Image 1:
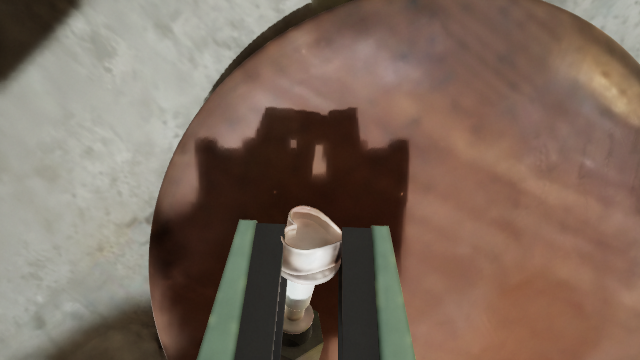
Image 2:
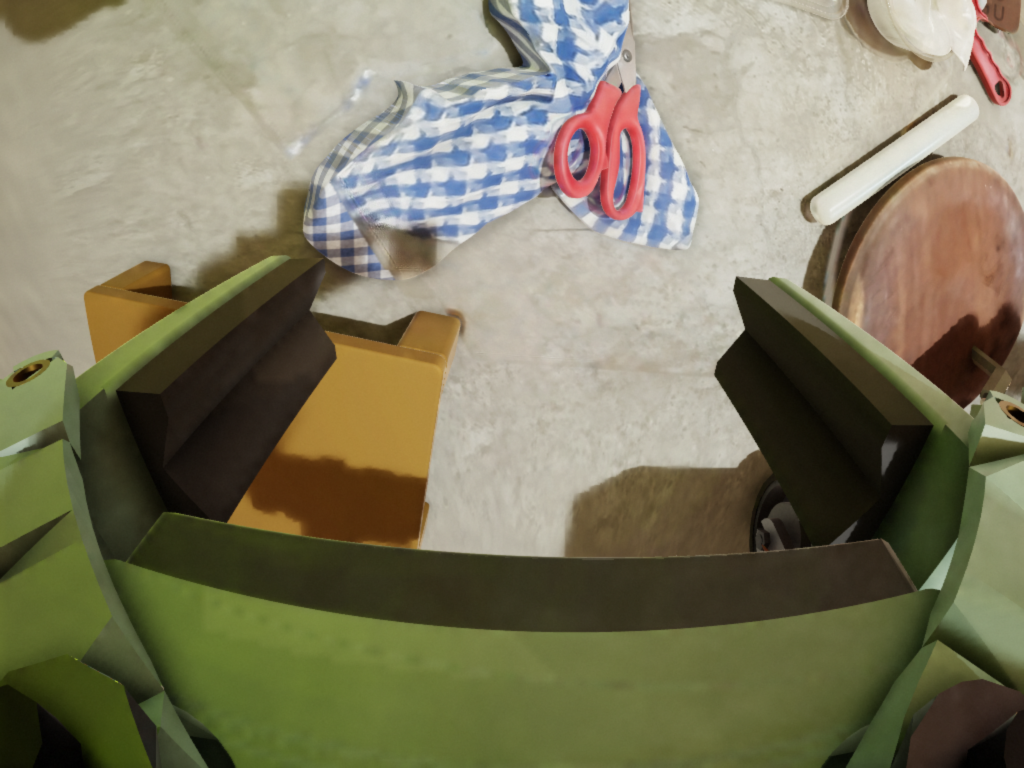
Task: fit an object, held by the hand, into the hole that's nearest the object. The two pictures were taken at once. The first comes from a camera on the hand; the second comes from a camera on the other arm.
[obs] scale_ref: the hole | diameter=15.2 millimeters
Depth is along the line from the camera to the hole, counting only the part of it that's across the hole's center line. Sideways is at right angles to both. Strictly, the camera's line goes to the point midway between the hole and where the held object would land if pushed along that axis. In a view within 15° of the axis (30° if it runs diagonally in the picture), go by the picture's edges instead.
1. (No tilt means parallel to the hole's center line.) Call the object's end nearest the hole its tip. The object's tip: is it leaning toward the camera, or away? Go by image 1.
away
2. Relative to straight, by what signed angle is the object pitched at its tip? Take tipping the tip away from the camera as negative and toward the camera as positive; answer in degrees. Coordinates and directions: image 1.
-7°
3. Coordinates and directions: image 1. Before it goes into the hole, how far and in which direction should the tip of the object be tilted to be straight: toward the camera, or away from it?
7° toward the camera
